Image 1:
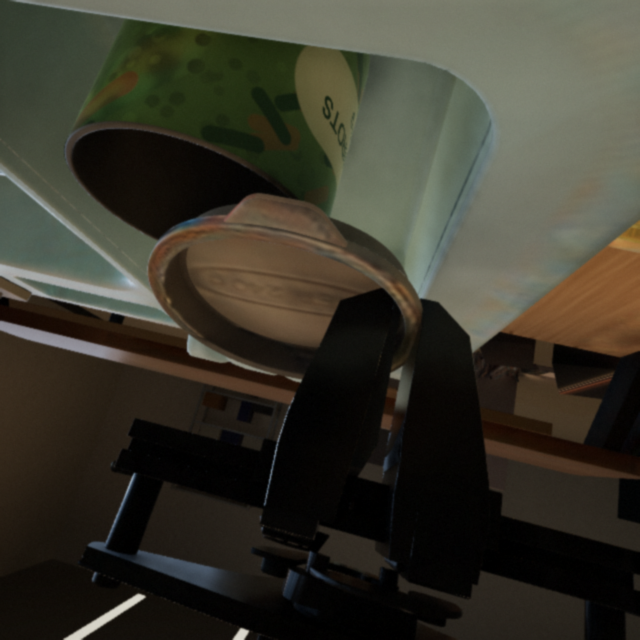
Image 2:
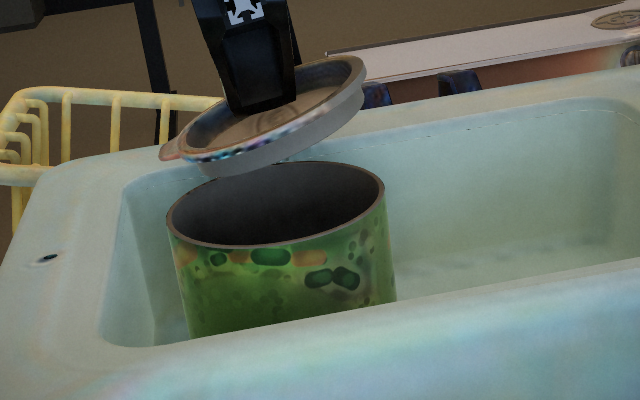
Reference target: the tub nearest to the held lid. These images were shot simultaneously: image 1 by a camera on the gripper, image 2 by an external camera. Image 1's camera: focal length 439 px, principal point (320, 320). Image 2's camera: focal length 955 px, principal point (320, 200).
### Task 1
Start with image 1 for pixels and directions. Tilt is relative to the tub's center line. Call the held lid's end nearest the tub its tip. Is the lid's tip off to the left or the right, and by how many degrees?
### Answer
The right, 3°

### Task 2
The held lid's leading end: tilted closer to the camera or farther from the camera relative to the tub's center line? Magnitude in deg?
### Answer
15° farther

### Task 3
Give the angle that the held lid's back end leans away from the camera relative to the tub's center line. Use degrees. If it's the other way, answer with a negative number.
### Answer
-15
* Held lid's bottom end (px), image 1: (292, 287)
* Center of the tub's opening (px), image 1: (200, 215)
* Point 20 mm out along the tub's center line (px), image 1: (173, 288)
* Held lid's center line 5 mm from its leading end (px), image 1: (287, 303)
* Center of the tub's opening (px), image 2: (275, 199)
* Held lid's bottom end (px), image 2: (279, 131)
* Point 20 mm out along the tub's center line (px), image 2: (264, 132)
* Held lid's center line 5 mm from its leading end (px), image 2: (272, 117)
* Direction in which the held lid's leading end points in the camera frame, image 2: [0.39, 0.85, 0.35]
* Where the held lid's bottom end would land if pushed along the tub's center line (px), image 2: (284, 166)
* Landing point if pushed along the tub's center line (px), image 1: (304, 246)
